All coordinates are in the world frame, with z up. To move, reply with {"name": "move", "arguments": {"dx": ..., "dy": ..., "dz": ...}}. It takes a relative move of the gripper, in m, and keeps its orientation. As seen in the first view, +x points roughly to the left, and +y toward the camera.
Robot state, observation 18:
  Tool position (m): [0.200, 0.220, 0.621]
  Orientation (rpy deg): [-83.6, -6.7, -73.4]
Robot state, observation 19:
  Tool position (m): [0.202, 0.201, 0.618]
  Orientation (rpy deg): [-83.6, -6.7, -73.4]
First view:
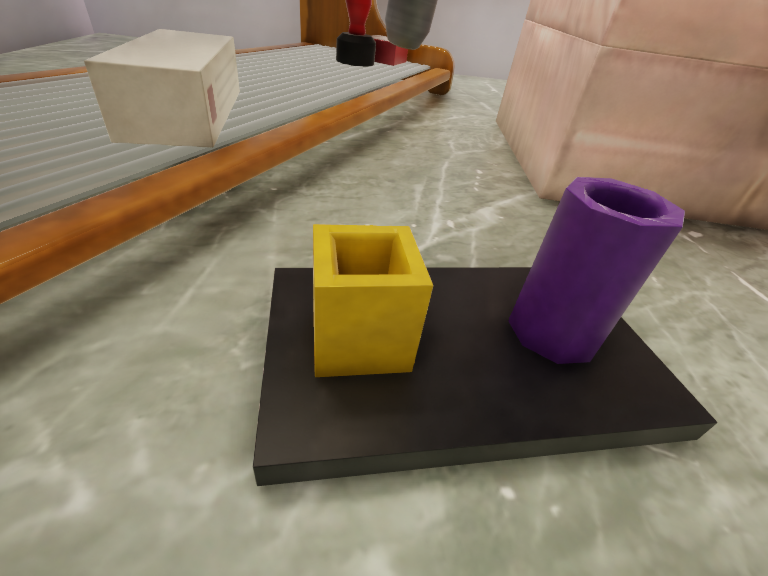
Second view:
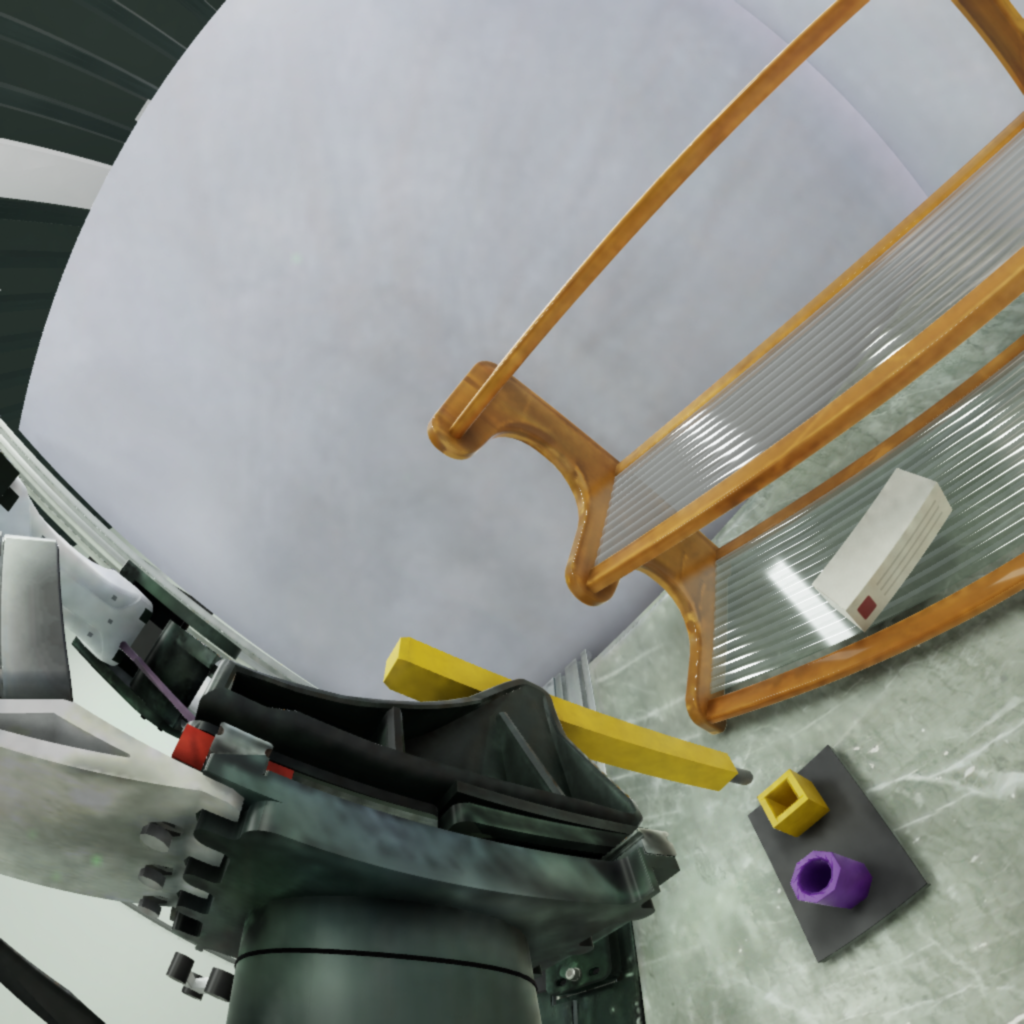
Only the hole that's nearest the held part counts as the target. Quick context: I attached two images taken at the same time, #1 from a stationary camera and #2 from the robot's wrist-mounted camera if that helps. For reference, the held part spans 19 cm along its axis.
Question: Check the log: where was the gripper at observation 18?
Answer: [0.200, 0.220, 0.621]
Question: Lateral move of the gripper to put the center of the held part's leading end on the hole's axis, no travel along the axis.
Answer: {"name": "move", "arguments": {"dx": 0.002, "dy": 0.004, "dz": 0.000}}
